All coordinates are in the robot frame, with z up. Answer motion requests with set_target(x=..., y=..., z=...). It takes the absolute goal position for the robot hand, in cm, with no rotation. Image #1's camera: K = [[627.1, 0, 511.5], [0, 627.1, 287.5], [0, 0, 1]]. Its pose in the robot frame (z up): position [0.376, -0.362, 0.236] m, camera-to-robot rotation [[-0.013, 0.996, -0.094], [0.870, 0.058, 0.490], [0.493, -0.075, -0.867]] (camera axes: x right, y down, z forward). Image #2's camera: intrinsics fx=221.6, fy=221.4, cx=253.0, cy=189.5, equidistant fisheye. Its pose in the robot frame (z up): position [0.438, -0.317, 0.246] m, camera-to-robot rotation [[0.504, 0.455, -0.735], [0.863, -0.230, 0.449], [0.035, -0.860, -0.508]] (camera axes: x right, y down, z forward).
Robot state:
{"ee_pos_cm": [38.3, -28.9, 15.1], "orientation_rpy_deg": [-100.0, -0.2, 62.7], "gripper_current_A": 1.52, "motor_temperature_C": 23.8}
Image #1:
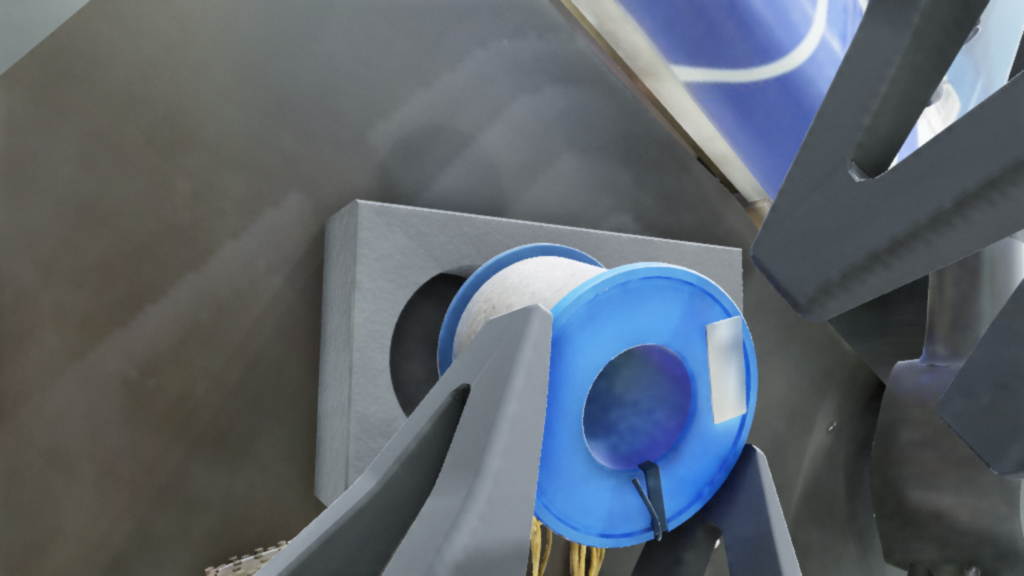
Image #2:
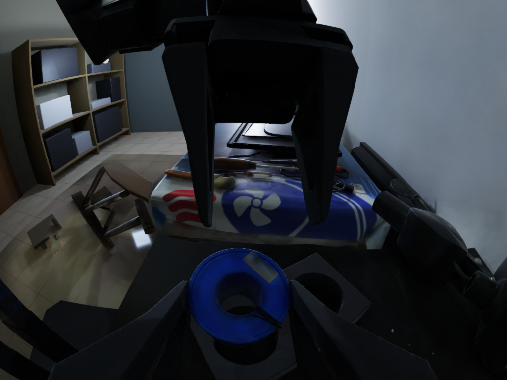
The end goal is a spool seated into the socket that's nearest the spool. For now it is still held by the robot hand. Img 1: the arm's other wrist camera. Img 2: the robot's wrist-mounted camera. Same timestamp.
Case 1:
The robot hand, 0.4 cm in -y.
set_target(x=38.3, y=-29.3, z=15.1)

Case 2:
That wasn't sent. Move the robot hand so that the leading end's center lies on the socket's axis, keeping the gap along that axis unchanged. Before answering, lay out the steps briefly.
Now at [38.3, -28.9, 15.1]
Move by [0.3, 0.4, 0.0]
x: 38.3 + 0.3 = 38.6
y: -28.9 + 0.4 = -28.5
z: 15.1 + 0.0 = 15.1
=> set_target(x=38.6, y=-28.5, z=15.1)
